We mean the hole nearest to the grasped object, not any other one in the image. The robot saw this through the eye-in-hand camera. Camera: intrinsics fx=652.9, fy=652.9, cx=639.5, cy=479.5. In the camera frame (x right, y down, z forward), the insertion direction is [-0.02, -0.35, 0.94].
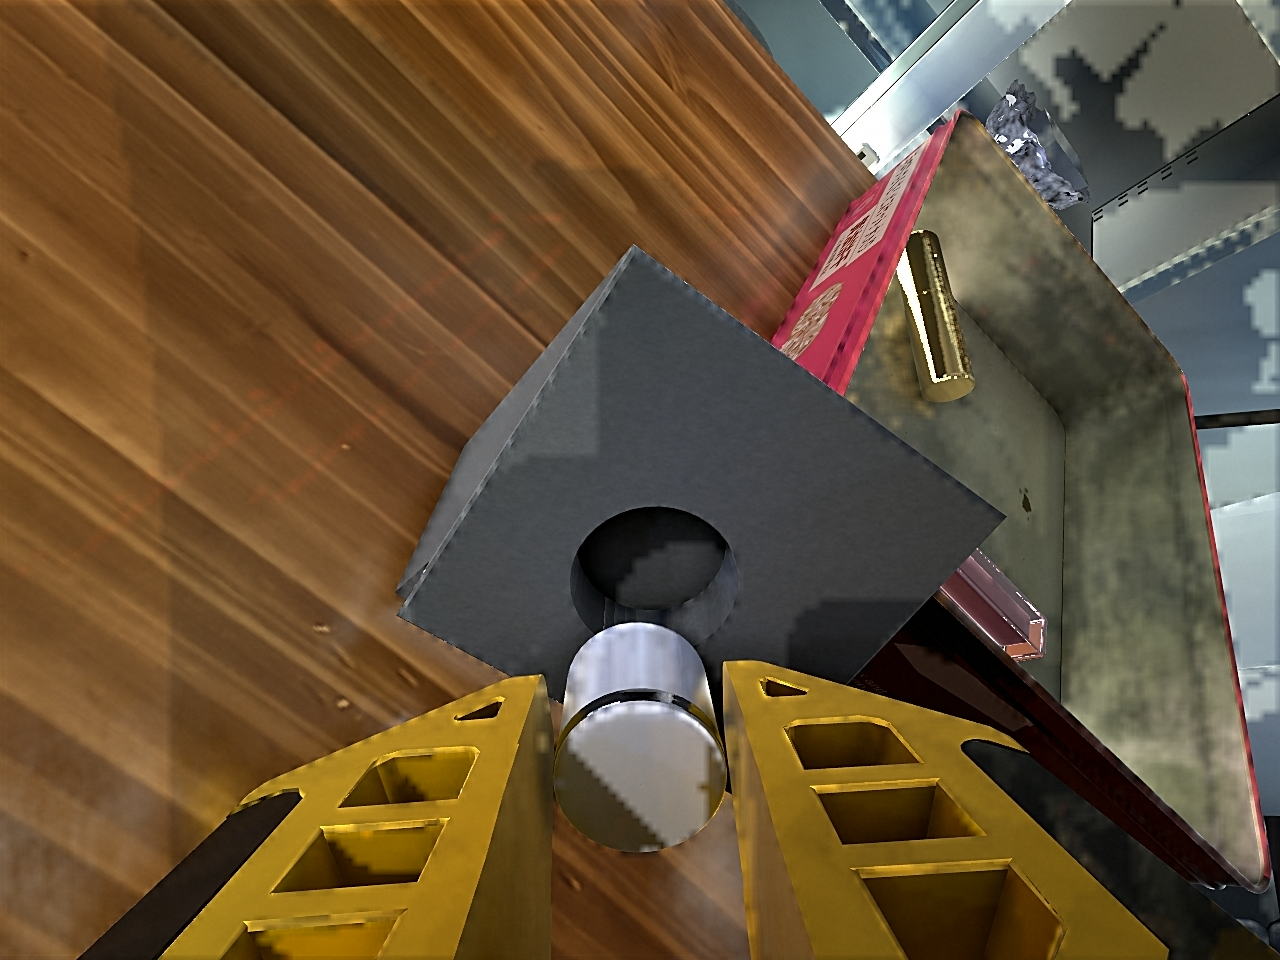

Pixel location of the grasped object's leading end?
(636, 682)
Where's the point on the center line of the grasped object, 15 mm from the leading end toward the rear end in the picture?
(639, 746)
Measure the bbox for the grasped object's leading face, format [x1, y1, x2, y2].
[567, 620, 705, 742]
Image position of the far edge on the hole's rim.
(656, 655)
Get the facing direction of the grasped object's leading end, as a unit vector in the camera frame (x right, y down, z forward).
[-0.03, -0.26, 0.96]
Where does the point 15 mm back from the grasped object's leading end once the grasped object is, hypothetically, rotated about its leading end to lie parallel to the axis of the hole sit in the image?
(638, 754)
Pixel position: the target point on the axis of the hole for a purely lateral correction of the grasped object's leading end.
(654, 593)
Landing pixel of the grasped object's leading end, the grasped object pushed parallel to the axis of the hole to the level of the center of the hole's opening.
(636, 672)
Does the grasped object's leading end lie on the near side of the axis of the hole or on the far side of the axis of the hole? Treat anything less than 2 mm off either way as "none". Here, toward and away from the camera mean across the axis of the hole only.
far side
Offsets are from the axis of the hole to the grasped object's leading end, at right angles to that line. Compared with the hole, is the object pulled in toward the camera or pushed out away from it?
Pushed out
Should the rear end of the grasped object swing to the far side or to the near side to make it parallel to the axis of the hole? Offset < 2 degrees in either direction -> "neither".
far side
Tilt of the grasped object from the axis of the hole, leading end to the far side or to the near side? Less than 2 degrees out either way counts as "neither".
far side
